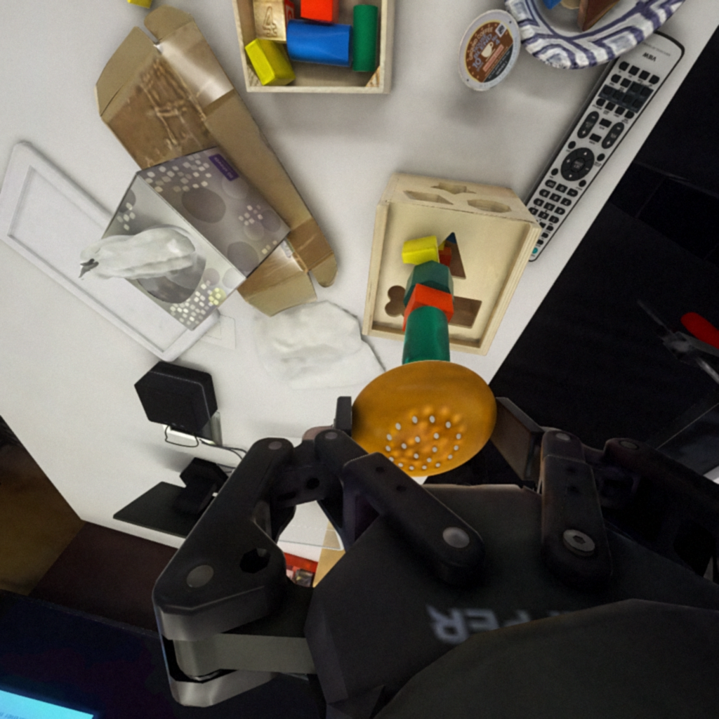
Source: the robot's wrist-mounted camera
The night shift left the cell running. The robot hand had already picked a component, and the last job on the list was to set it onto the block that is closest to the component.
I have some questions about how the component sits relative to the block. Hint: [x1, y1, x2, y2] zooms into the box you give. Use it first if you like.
[340, 230, 560, 450]
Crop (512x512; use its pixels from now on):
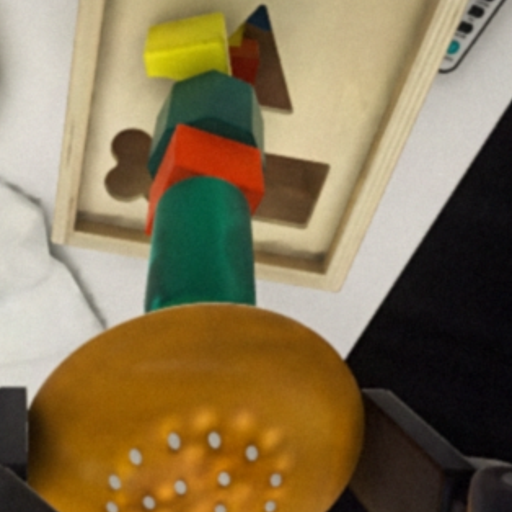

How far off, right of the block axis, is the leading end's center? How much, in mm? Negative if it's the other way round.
-2

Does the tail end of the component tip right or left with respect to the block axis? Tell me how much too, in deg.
14° right

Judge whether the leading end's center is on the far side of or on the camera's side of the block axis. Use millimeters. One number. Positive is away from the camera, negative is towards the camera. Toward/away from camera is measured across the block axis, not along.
-11

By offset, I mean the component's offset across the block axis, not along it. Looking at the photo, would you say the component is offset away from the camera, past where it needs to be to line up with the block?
No

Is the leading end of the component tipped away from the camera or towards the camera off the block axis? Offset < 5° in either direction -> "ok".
ok

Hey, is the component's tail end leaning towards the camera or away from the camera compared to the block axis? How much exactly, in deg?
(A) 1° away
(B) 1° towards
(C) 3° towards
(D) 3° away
C
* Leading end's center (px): (185, 435)
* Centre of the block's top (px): (198, 340)
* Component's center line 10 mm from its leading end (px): (196, 471)
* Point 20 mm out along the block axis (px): (197, 395)
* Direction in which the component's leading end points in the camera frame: [-0.07, -0.58, 0.81]
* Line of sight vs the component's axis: 47°
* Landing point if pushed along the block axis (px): (190, 308)
